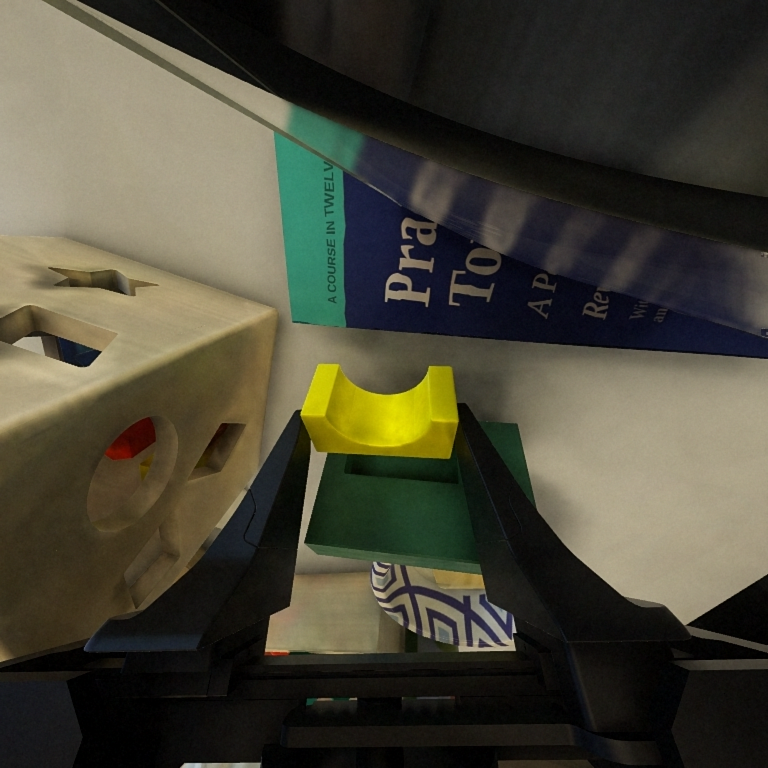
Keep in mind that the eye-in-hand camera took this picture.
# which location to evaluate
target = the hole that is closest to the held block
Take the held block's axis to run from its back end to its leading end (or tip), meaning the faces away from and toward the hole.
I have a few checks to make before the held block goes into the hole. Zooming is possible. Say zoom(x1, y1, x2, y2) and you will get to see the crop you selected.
zoom(260, 290, 570, 600)
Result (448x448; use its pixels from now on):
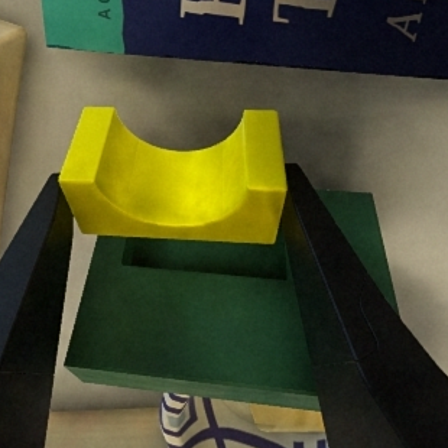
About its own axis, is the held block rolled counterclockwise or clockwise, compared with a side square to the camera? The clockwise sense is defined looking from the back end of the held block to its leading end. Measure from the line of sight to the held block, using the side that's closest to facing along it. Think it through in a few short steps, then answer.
Across its leading end, its midline runs from [91, 196] to [271, 204]
Square to the camera, that would run from [89, 208] to [269, 191]
So it's rolled about 9° clockwise
Answer: Clockwise
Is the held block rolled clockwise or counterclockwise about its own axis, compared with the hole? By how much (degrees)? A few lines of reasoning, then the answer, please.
Across its leading end, its midline runs from [91, 196] to [271, 204]
Matched to the hole, that would run from [92, 194] to [271, 206]
So it's rolled about 2° counterclockwise
Answer: 2° counterclockwise
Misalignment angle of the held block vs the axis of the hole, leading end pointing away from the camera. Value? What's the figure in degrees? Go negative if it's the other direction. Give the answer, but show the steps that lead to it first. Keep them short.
If it were straight, the held block would be seen about 32° from end-on
It's seen about 35° from end-on
Its back end leans 35 - 32 = 3° away from the camera, so its leading end points toward the camera
Answer: -3
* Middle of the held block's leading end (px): [179, 200]
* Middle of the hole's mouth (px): [208, 232]
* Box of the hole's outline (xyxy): [120, 191, 295, 281]
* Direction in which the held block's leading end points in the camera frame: [0.05, 0.69, 0.72]
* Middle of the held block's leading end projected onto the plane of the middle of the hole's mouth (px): [182, 234]
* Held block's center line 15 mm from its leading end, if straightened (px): [177, 174]
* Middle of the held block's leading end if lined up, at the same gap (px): [209, 197]
